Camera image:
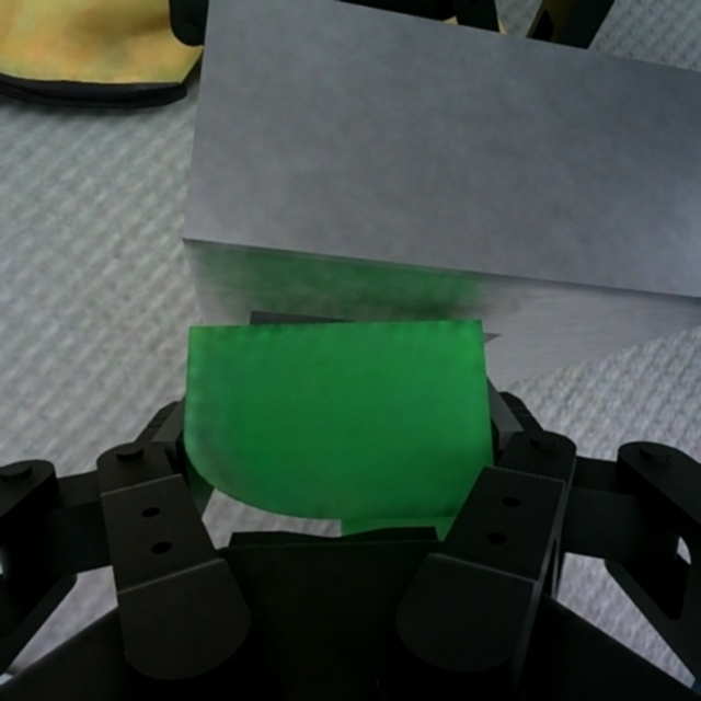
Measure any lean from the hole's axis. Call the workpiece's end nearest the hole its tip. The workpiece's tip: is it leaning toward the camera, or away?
away

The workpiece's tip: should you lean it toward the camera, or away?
toward

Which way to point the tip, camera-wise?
Toward the camera.

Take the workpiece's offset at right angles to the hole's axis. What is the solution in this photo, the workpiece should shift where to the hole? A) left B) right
B

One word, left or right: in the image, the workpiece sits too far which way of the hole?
left

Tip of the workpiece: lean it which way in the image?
Right

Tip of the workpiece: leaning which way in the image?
Left

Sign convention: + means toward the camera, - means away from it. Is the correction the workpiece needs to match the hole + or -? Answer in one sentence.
The correction is -.

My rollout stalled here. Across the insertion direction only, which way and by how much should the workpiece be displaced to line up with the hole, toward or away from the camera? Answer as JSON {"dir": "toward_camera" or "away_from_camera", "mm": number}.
{"dir": "away_from_camera", "mm": 17}

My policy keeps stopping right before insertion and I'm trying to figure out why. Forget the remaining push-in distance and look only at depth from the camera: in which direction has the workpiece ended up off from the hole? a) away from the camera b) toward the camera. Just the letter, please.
b
